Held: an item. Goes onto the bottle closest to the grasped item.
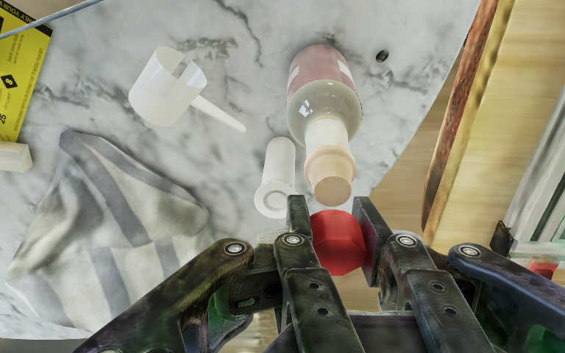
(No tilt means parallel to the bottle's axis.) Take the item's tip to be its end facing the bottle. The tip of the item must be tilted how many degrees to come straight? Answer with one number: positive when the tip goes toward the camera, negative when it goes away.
-9.1°
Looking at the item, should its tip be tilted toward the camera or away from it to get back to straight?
away
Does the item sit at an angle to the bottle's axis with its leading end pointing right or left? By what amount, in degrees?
2.7° left
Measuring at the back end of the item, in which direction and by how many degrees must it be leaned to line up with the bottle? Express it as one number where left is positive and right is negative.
+2.7°
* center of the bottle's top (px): [332, 192]
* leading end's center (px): [329, 229]
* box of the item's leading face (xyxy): [301, 209, 358, 247]
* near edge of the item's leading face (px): [327, 209]
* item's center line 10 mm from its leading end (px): [333, 248]
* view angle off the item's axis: 49.6°
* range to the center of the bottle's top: 18.2 cm
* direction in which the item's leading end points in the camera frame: [-0.03, -0.66, 0.75]
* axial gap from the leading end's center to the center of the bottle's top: 26.3 mm
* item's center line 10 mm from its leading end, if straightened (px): [331, 246]
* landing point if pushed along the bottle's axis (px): [326, 192]
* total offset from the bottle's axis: 3.0 mm
